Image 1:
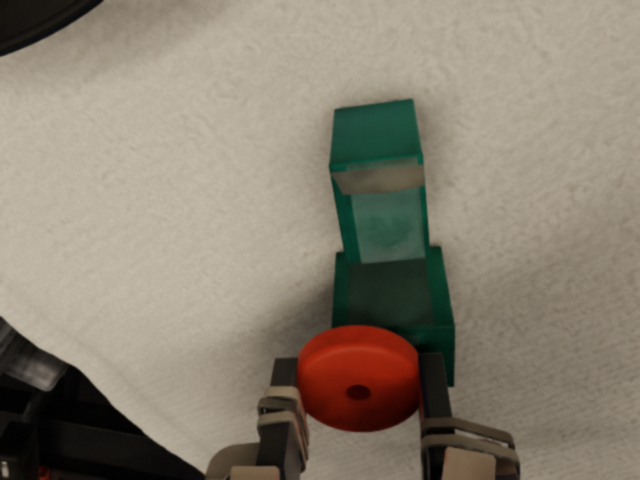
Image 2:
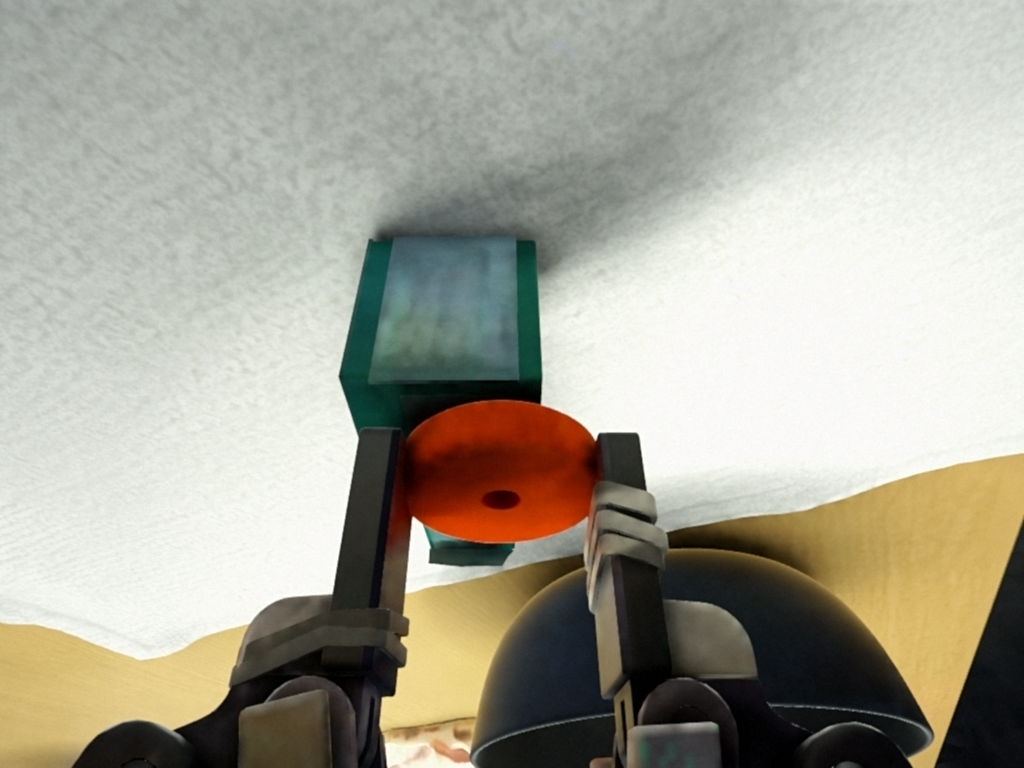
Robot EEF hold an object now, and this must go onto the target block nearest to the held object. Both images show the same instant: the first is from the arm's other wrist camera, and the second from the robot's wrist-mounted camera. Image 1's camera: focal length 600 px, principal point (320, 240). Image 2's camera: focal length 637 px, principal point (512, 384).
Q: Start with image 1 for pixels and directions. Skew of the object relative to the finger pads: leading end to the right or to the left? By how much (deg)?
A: right, 1°
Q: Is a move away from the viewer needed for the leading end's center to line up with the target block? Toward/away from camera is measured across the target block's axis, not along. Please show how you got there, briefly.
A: Image 1: leading end at (359, 368), target block at (394, 363)
Image 2: leading end at (500, 456), target block at (446, 425)
Let g be the gap along the axis, d the offset away from image 1's camera, and s the offset to the right in image 1
s ≈ -10.2 mm
In image 1 it looks 1.0 mm out along the axis: 0.74 g + 0.67 d + 0.03 s = 1.0
In image 2 it looks 5.0 mm out along the axis: 0.81 g - 0.59 d + 0.05 s = 5.0
Solving: g = 4.6 mm, d = -3.1 mm
Answer: yes
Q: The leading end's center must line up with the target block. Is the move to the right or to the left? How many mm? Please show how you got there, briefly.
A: Leading end at (359, 368), target block at (394, 363)
Gap along the axis ≈ 4.5 mm
Pushed straight on, it lands at (359, 356)
Its miss has a component of 34.9 px to the left
Scale that way ≈ 3.43 px/mm
Offset = 34.9 / 3.43 = 10.2 mm
Answer: right, 10.2 mm
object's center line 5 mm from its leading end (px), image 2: (501, 479)
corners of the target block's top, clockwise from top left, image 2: (338, 380), (542, 378), (537, 463), (366, 464)
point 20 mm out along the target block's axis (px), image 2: (439, 523)
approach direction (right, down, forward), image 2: [-0.01, -0.77, 0.64]
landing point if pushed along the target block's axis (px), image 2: (501, 436)
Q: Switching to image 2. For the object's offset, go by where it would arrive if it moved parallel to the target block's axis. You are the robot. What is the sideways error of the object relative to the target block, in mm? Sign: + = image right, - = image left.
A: +10.3 mm
